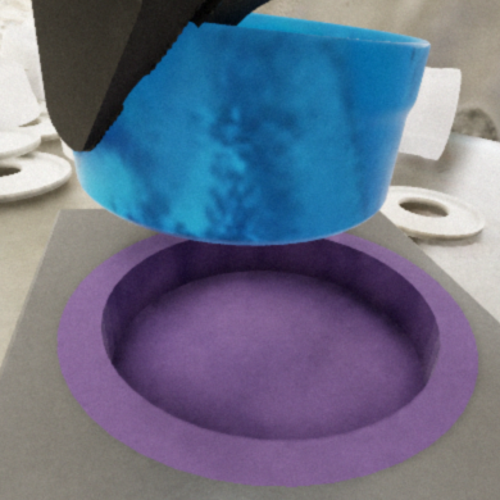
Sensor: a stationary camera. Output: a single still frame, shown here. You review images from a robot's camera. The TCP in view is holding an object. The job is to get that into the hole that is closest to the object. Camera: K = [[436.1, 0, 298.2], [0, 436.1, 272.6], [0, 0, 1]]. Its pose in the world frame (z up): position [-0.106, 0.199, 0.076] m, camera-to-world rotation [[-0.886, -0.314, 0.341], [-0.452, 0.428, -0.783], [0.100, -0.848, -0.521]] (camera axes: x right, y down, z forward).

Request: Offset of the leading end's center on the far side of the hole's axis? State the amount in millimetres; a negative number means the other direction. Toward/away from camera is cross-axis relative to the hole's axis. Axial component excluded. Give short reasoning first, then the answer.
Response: Leading end at (239, 182), hole at (276, 302)
Gap along the axis ≈ 17.5 mm
Pushed straight in, it lands at (237, 259)
Its miss has a component of 41.1 px away from the camera
Scale that way ≈ 2.66 px/mm
Offset = 41.1 / 2.66 = 15.5 mm
So: 15.5
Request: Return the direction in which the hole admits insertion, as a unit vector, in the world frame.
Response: [0.00, 0.00, -1.00]
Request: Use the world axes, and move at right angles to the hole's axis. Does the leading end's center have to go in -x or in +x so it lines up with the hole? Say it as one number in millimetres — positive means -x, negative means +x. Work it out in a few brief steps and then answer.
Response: Move right ≈ 8.4 mm, along [-0.87, -0.50, 0.00]
Move away from the camera ≈ -15.4 mm, along [0.50, -0.87, 0.00]
x: 8.4 × -0.87 + -15.4 × 0.5 = -15.0 mm
So: 15.0
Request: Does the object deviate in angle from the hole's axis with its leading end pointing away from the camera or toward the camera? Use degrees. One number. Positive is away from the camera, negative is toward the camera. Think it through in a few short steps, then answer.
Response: If it were straight, the object would be seen about 70° from end-on
It's seen about 70° from end-on
Its upper end leans 70 - 70 = 0°
So: 0
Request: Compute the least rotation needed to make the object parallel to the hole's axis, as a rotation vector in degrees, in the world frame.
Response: [0, 1, 0]
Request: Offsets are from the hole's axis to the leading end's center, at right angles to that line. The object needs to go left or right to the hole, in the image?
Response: Right
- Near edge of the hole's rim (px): (278, 440)
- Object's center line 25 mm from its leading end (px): (245, 38)
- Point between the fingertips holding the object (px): (71, 149)
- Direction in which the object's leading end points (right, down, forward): [-0.11, 0.85, 0.52]
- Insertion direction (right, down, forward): [-0.10, 0.85, 0.52]
